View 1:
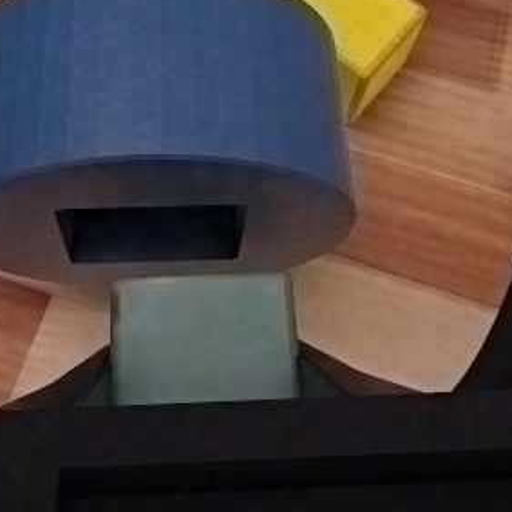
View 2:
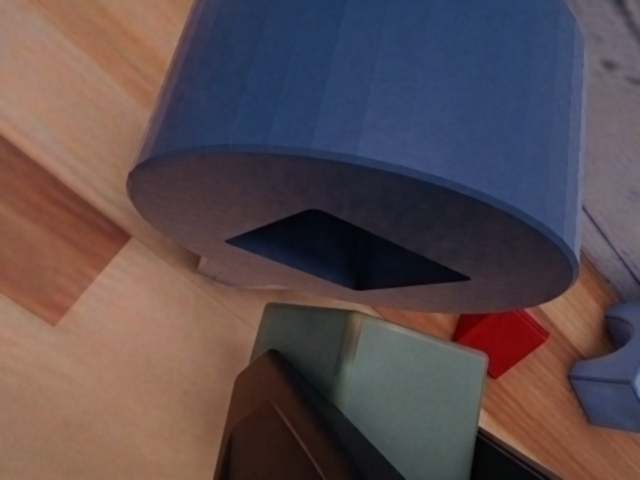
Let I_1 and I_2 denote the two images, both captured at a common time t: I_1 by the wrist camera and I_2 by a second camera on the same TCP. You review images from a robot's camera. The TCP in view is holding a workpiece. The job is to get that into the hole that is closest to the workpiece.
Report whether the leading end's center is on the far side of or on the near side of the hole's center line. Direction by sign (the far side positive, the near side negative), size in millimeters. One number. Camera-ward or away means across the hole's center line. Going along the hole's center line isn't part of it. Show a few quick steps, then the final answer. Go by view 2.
View 2: leading end at (371, 325), hole at (340, 259)
View 1: leading end at (198, 287), hole at (153, 236)
Let g be the gap along the axis, d the offset away from view 2's camera, and s the offset to the right in view 2
s ≈ 7.7 mm
In view 2 it looks 10.3 mm out along the axis: 0.96 g + 0.28 d - 0.01 s = 10.3
In view 1 it looks 8.1 mm across the axis (right is positive): 0.6 d + 0.8 s = 8.1
Solving: g = 9.9 mm, d = 3.2 mm
So: +3.2

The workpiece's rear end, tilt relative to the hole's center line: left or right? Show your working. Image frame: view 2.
Leading end at (371, 325)
10 mm back along its center line: (358, 381)
If it were straight, that would be at (361, 382)
The difference has a component of 2.6 px left
At about 5.82 px/mm, that's 2.6 / 5.82 = 0.4 mm
Its rear end leans asin(0.4 / 10) = 2° that way, so its leading end points right
So: Left

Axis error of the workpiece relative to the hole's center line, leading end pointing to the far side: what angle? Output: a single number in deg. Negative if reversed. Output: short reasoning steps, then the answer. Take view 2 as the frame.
If it were straight, the workpiece would be seen about 81° from end-on
It's seen about 85° from end-on
Its rear end leans 85 - 81 = 4° to the far side, so its leading end points to the near side
So: -4

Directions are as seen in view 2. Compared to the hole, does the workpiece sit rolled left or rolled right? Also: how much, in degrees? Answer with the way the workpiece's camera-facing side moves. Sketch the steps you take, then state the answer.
Across its leading end, its midline runs from (301, 302) to (430, 343)
Matched to the hole, that would run from (301, 302) to (430, 343)
So it's rolled about 0°
So: 0 degrees
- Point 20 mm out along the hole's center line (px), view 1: (153, 352)
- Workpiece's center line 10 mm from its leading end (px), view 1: (201, 348)
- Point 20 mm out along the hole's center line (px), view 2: (316, 371)
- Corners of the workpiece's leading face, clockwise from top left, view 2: (263, 299), (354, 307), (493, 354), (382, 335)
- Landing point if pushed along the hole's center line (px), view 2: (380, 272)
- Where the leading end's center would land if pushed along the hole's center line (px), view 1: (197, 232)

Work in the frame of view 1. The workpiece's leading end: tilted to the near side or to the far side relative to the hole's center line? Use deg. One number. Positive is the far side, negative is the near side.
-5

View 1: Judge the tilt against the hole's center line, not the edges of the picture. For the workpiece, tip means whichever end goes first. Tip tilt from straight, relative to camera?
5° toward the camera.
